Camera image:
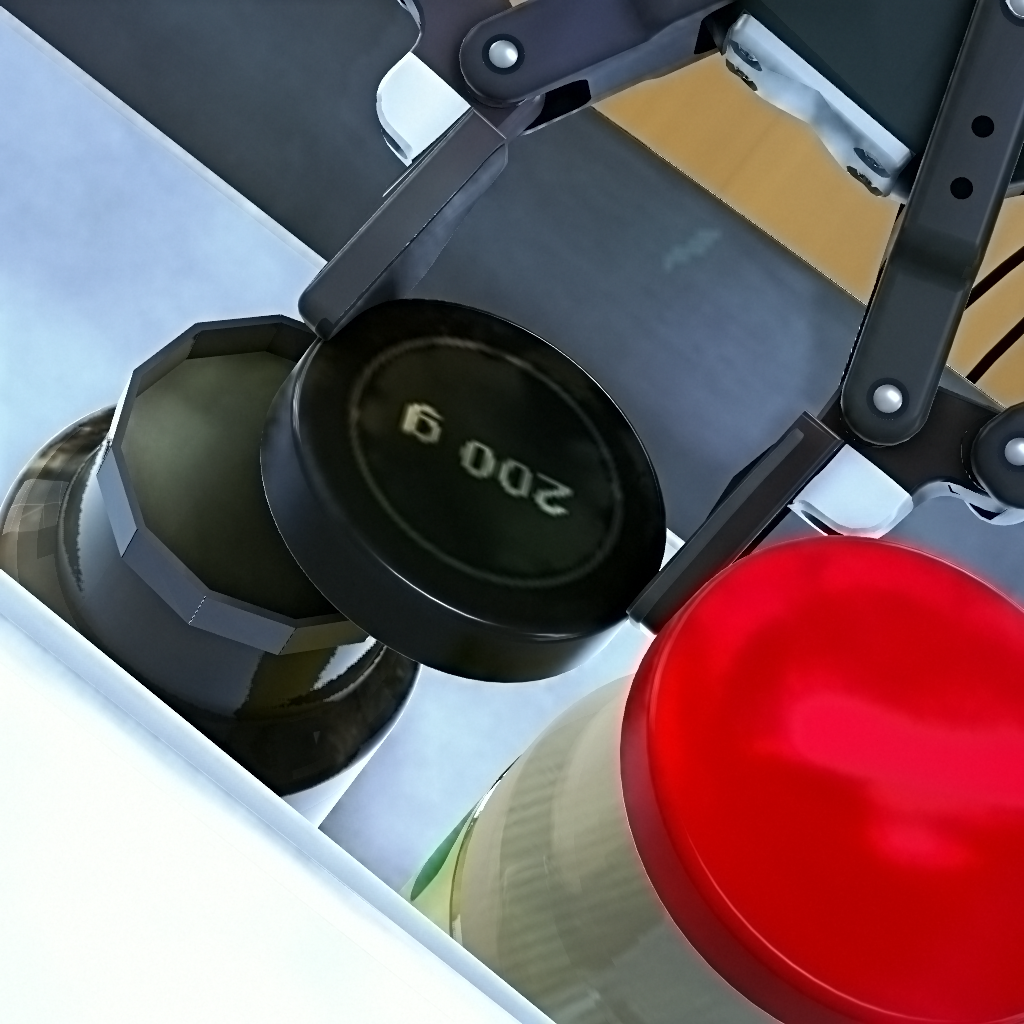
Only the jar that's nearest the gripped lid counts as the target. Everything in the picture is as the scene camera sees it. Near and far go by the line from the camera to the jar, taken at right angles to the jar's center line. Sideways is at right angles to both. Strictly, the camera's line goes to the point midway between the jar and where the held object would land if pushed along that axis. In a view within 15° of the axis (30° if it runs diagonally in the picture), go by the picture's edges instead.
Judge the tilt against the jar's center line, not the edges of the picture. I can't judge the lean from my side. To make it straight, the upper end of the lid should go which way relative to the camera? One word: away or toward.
toward
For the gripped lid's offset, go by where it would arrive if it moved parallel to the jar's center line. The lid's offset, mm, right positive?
23 mm
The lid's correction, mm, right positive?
-23 mm
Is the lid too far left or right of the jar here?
right
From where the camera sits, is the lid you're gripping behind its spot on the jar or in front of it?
In front
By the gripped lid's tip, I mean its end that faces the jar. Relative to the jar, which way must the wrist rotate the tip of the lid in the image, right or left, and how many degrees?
Right, 2 degrees
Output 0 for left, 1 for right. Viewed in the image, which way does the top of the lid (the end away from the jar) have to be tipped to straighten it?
0
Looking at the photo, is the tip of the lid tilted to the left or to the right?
To the left.
